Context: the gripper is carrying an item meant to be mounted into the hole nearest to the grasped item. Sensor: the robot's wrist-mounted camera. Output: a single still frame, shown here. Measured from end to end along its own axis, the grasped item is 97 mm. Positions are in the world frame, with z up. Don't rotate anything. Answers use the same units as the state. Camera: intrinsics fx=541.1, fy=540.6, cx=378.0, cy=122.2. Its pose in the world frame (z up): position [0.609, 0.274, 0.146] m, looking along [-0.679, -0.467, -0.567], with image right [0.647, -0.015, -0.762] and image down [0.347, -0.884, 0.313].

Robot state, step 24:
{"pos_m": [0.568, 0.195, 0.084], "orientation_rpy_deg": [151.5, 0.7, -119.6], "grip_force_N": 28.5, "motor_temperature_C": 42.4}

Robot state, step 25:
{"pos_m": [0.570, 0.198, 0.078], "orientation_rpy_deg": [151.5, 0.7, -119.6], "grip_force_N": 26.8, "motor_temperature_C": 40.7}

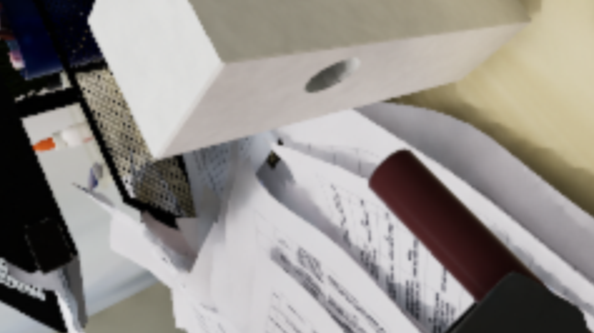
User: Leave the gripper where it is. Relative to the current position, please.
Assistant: [0.000, 0.000, 0.000]
